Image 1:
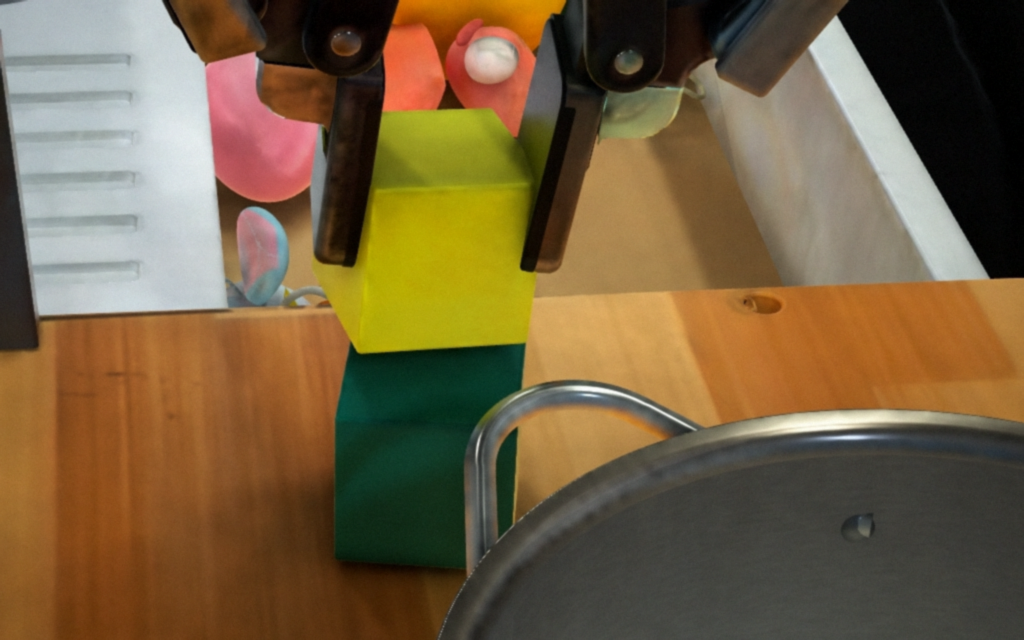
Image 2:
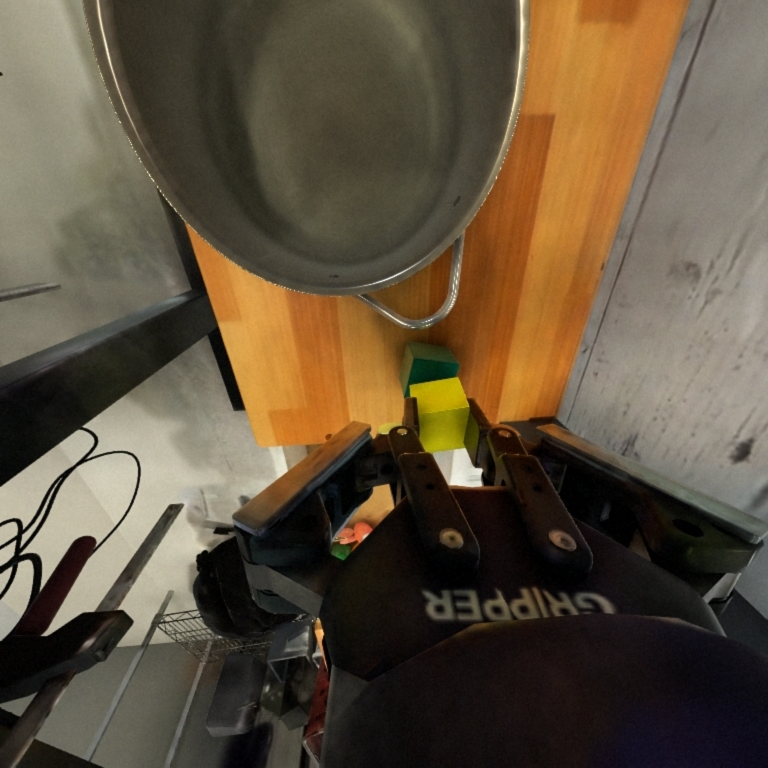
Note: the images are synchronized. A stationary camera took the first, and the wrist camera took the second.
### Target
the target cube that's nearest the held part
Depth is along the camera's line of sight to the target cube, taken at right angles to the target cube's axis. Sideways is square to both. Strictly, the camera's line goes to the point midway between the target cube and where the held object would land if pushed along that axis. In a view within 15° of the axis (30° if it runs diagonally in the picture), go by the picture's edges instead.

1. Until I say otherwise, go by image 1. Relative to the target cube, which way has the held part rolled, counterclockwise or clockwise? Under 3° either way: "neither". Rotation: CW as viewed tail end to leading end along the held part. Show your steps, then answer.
Across its leading end, its midline runs from (333, 311) to (499, 302)
Matched to the target cube, that would run from (330, 295) to (504, 318)
So it's rolled about 22° counterclockwise
So: Counterclockwise
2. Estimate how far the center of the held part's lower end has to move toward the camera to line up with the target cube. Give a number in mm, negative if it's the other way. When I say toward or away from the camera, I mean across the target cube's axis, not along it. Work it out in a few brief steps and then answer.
Image 1: leading end at (417, 307), target cube at (433, 373)
Image 2: leading end at (436, 400), target cube at (431, 382)
Let g be the gap along the axis, d the offset away from image 1's camera, and s the offset to the right in image 1
s ≈ -2.9 mm
In image 1 it looks 10.8 mm out along the axis: 0.83 g + 0.56 d = 10.8
In image 2 it looks -1.7 mm across the axis (right is positive): -0.52 d - 0.86 s = -1.7
Solving: g = 7.6 mm, d = 8.1 mm
So: 8.1
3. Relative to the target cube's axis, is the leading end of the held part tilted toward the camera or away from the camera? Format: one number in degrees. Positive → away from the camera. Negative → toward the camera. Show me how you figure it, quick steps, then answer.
Leading end at (417, 307)
20 mm back along its center line: (430, 198)
If it were straight, that would be at (420, 202)
The difference has a component of 4.5 px away from the camera
At about 3.11 px/mm, that's 4.5 / 3.11 = 1.4 mm
Its tail end leans asin(1.4 / 20) = 4° that way, so its leading end points toward the camera
So: -4
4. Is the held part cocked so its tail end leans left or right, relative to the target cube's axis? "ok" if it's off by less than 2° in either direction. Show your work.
Leading end at (417, 307)
20 mm back along its center line: (430, 198)
If it were straight, that would be at (420, 202)
The difference has a component of 9.7 px right
At about 6.22 px/mm, that's 9.7 / 6.22 = 1.6 mm
Its tail end leans asin(1.6 / 20) = 5° that way, so its leading end points left
So: Right
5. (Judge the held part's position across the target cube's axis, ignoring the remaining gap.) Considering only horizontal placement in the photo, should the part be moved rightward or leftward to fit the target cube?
It should be moved rightward.
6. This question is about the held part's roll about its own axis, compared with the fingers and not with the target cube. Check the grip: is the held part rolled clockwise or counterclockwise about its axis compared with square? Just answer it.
Counterclockwise
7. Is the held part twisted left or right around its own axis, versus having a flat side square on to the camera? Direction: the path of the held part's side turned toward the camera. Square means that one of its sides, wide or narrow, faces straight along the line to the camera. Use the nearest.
Right
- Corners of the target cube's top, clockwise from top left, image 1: (353, 318), (527, 330), (518, 430), (333, 418)
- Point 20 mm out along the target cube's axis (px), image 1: (436, 269)
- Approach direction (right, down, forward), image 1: [-0.04, 0.84, 0.54]
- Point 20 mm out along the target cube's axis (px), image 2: (438, 399)
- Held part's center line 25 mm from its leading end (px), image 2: (442, 426)
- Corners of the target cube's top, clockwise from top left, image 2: (413, 357), (460, 364), (447, 404), (403, 399)
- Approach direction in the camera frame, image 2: [-0.07, -0.48, 0.87]
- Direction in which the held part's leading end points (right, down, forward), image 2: [0.02, -0.54, 0.84]
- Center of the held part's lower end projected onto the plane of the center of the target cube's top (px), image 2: (433, 393)
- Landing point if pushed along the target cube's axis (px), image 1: (416, 345)
